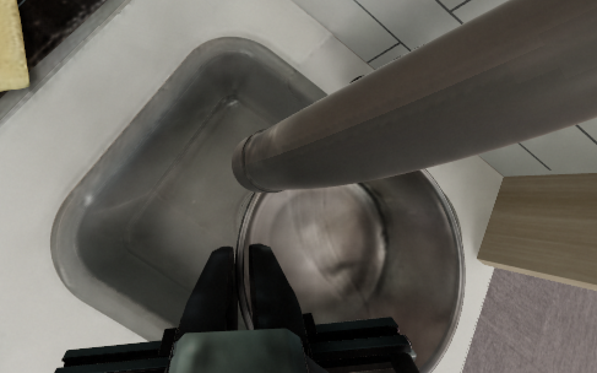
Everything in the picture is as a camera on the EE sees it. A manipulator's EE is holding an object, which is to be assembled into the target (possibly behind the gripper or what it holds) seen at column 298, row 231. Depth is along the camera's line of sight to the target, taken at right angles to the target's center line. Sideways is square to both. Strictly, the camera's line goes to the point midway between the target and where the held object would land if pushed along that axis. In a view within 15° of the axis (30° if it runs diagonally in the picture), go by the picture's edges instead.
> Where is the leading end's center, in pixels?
[315, 241]

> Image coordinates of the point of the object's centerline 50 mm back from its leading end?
[359, 259]

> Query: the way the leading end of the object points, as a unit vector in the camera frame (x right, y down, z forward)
[-0.22, 0.19, 0.96]

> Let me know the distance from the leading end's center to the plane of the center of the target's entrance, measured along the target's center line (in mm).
5.9 mm

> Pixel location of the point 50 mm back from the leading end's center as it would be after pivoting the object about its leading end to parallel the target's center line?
[365, 258]

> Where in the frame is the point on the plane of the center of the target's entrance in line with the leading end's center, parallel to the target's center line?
[310, 240]

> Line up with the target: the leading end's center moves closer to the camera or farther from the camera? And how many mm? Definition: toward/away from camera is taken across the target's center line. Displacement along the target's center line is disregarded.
Closer, 9.6 mm

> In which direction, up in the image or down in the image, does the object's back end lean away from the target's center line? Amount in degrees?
Down, 1°

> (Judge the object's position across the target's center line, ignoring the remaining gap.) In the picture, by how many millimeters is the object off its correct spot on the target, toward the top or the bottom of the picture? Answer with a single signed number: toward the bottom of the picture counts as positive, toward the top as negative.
+2.7 mm

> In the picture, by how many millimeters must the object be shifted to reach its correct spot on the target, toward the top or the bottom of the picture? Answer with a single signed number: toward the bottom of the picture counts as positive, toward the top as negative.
-2.7 mm

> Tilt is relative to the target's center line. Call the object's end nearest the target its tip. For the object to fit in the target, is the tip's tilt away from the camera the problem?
Yes

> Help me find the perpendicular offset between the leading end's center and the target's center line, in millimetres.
10.0 mm
